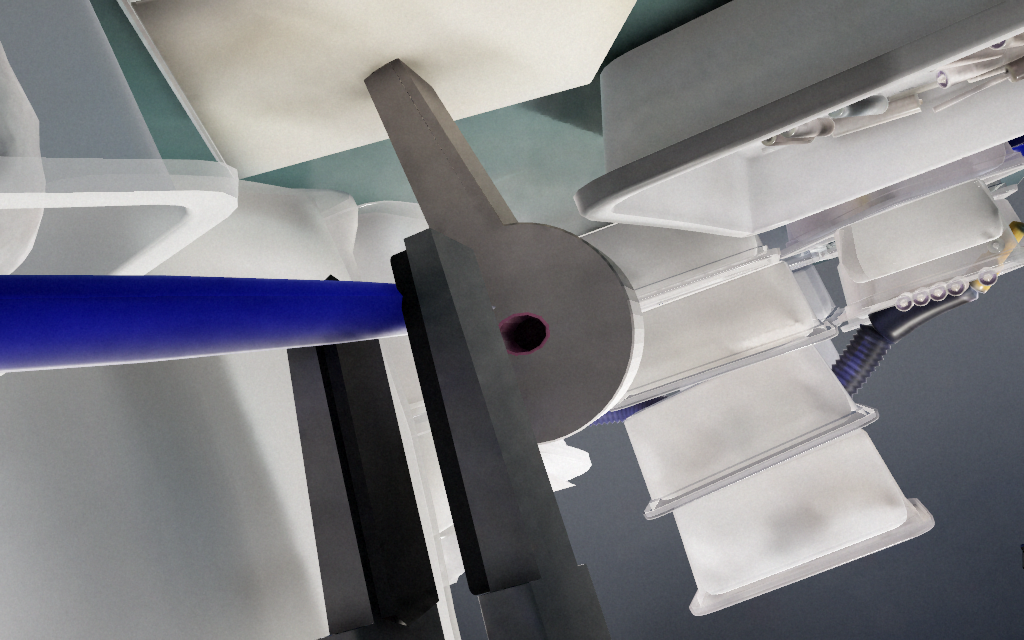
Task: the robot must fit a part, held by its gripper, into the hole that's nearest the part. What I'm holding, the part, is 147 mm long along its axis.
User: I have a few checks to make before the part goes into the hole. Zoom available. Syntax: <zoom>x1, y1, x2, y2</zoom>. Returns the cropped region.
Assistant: <zoom>460, 240, 600, 380</zoom>
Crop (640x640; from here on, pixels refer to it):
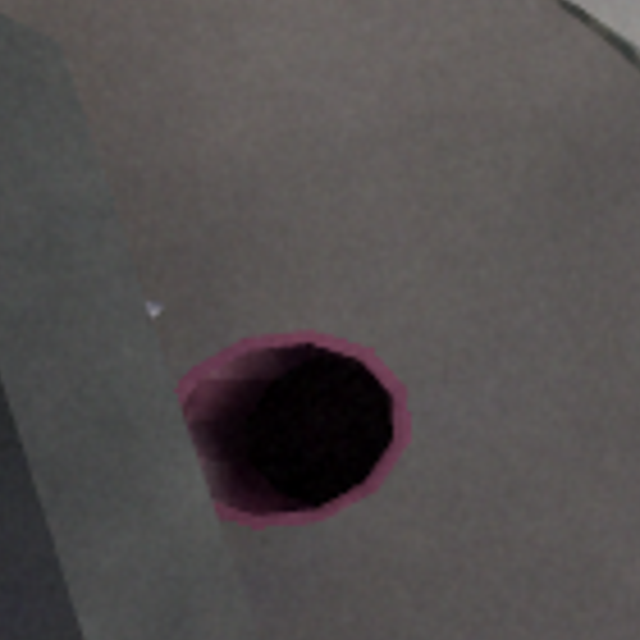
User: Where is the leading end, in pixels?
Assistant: (153, 309)
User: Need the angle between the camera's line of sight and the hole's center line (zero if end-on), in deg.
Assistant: 12°
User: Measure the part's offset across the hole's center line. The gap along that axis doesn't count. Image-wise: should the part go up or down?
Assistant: Down
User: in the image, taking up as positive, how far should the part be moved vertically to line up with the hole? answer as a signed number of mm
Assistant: -5 mm
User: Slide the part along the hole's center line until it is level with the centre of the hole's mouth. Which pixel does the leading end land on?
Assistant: (286, 323)
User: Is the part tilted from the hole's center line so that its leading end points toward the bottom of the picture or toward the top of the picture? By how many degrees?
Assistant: Can't tell exactly from this view: probably between 15° up and 26° down. I'd look again from closer, or from another side.
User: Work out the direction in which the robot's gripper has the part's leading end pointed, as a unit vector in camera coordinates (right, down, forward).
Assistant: [0.33, -0.03, 0.94]
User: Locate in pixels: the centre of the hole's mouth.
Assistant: (282, 429)
